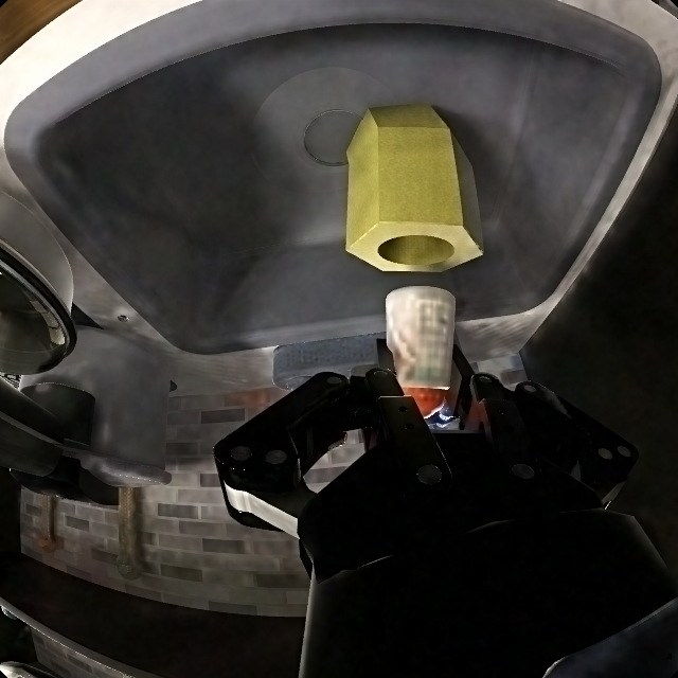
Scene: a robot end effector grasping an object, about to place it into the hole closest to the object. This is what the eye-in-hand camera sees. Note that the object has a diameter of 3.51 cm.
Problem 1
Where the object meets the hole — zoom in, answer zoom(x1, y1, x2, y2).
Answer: zoom(290, 150, 590, 450)
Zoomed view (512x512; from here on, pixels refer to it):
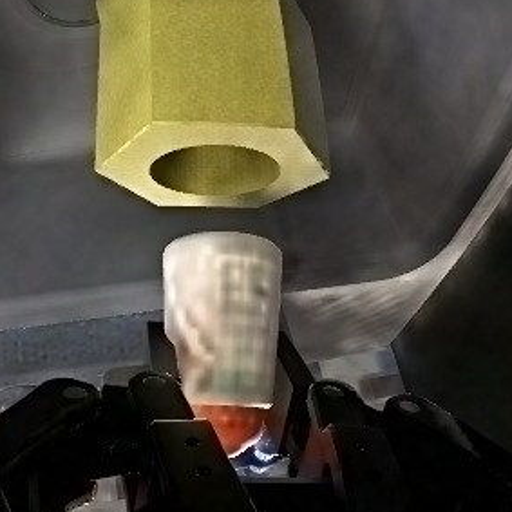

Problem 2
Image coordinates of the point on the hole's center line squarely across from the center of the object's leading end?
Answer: (216, 234)

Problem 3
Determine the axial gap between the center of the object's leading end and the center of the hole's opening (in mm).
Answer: 17.9 mm

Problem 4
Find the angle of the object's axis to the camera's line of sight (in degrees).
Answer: 72°

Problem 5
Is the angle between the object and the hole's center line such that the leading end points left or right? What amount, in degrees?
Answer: Right, 1°

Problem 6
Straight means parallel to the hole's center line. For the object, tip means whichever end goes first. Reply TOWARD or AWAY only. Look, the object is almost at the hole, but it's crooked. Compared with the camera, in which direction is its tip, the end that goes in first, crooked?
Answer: AWAY

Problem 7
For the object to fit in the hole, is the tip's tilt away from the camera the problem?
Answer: Yes

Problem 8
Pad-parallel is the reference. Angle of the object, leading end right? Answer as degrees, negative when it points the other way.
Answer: 0

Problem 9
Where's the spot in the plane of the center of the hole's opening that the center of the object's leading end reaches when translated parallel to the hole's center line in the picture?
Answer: (221, 191)

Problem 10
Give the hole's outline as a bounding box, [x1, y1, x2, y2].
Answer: [149, 144, 280, 195]

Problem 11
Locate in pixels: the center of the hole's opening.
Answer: (215, 172)

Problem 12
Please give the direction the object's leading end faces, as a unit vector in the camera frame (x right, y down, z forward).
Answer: [0.07, -0.98, 0.17]

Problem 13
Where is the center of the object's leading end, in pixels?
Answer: (222, 248)

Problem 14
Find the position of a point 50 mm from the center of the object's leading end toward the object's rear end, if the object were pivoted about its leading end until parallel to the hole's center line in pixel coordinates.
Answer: (220, 420)

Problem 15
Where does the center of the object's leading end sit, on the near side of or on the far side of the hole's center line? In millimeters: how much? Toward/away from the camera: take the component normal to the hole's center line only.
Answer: Far side, 15.1 mm

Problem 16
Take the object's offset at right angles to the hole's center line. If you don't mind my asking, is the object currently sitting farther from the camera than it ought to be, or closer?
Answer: farther
